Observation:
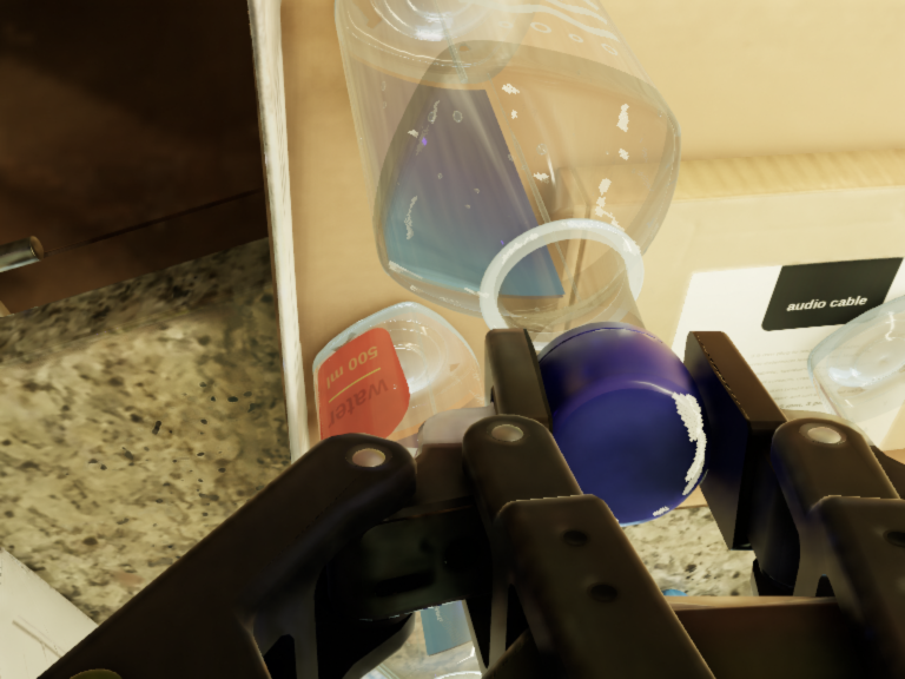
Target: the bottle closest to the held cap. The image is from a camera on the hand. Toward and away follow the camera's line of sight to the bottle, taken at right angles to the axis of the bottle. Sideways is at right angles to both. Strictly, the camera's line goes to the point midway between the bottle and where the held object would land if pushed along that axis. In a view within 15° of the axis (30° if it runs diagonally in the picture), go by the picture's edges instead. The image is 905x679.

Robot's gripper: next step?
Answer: Tilt the held cap's rear end 21.1° away from the camera, pivoting on its leading end. Shift the held cap 2 mm towards the camera. Then guide it straight on.
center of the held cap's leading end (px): (601, 395)
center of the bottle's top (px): (587, 353)
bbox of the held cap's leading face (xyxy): [519, 318, 683, 466]
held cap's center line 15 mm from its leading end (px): (618, 436)
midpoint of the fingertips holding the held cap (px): (602, 375)
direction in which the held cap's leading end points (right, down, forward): [-0.04, -0.40, 0.91]
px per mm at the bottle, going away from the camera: 3.7
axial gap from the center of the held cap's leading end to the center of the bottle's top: 9 mm
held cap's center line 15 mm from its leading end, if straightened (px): (626, 459)
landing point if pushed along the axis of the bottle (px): (588, 360)
